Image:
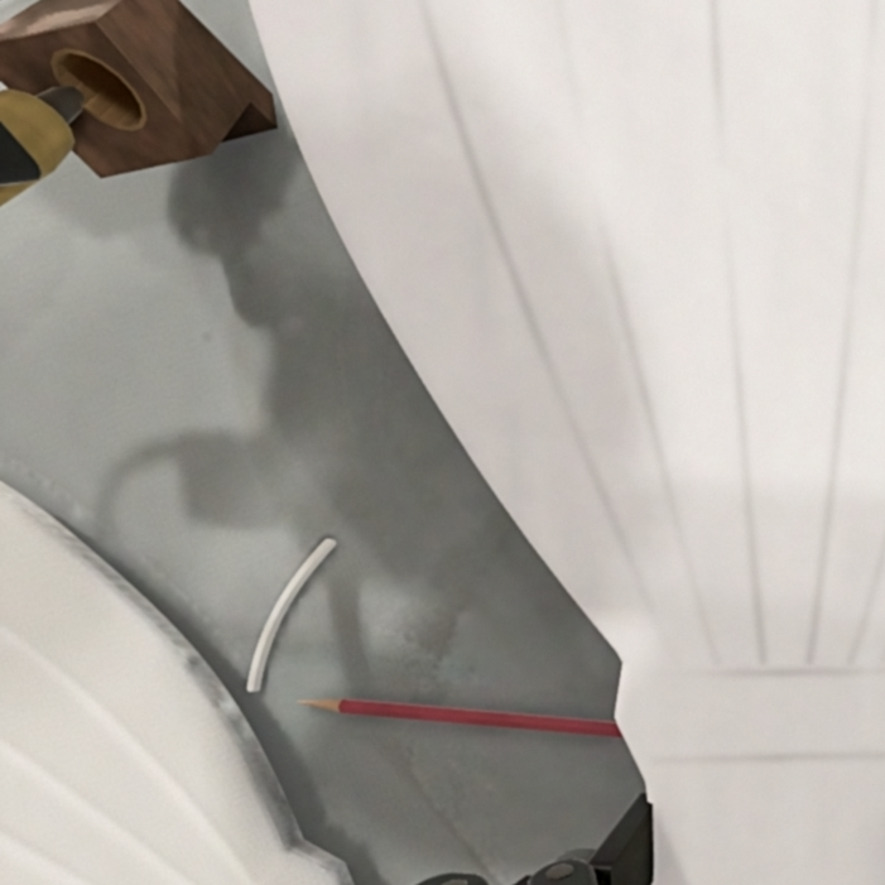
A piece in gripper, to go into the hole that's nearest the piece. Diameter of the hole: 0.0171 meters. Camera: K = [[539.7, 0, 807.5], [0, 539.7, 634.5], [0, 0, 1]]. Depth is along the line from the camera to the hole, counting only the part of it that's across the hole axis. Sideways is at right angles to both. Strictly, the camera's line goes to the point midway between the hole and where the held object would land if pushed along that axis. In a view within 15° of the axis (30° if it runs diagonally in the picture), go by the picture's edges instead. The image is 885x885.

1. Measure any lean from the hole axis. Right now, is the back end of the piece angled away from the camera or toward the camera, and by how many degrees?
Away from the camera, 8 degrees
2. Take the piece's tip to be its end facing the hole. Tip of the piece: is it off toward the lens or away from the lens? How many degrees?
Toward the lens, 8°
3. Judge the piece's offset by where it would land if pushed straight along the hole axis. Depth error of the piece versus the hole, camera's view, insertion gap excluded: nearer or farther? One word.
farther
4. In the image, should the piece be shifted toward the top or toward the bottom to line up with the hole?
Toward the bottom
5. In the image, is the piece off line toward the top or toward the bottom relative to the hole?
Toward the top
